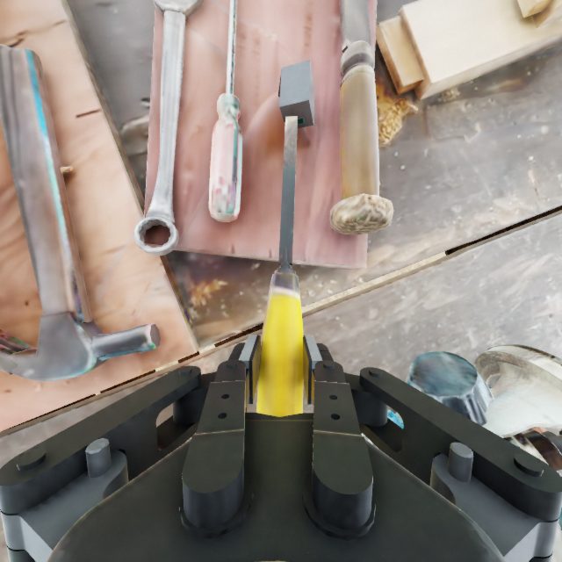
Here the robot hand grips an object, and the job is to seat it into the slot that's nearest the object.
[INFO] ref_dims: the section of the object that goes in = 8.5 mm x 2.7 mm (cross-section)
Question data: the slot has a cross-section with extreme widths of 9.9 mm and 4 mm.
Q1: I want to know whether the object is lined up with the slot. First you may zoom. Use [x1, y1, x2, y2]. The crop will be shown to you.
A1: [250, 80, 350, 180]
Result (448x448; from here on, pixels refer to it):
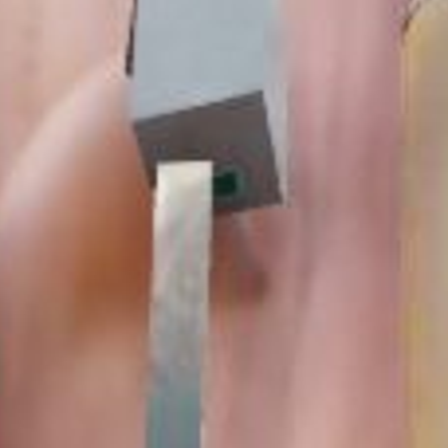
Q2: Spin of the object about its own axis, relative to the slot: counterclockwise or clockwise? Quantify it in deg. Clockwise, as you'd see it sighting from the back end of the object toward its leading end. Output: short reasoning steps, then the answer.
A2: Across its leading end, its midline runs from (158, 165) to (211, 163)
Matched to the slot, that would run from (159, 169) to (211, 159)
So it's rolled about 11° clockwise
=> clockwise, 11 deg
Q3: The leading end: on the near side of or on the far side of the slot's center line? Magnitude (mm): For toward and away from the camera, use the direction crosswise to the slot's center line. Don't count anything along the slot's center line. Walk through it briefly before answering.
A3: Leading end at (185, 164), slot at (207, 189)
Gap along the axis ≈ 4.1 mm
Pushed straight in, it lands at (186, 144)
Its miss has a component of 44.2 px to the near side
Scale that way ≈ 5.58 px/mm
Offset = 44.2 / 5.58 = 7.9 mm
=> near side, 7.9 mm
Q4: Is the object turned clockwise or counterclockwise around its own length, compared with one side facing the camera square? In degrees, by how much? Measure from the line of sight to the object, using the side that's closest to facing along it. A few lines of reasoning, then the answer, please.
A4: Across its leading end, its midline runs from (158, 165) to (211, 163)
Square to the camera, that would run from (158, 163) to (211, 165)
So it's rolled about 5° counterclockwise
=> counterclockwise, 5 deg
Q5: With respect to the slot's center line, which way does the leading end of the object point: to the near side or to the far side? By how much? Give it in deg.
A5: near side, 5 deg
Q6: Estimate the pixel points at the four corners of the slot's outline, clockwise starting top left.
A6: (176, 185), (234, 172), (239, 193), (182, 205)
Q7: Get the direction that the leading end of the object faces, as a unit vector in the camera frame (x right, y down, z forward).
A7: [0.04, -0.98, 0.18]
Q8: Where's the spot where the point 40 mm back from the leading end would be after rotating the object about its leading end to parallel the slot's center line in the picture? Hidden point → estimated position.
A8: (175, 373)
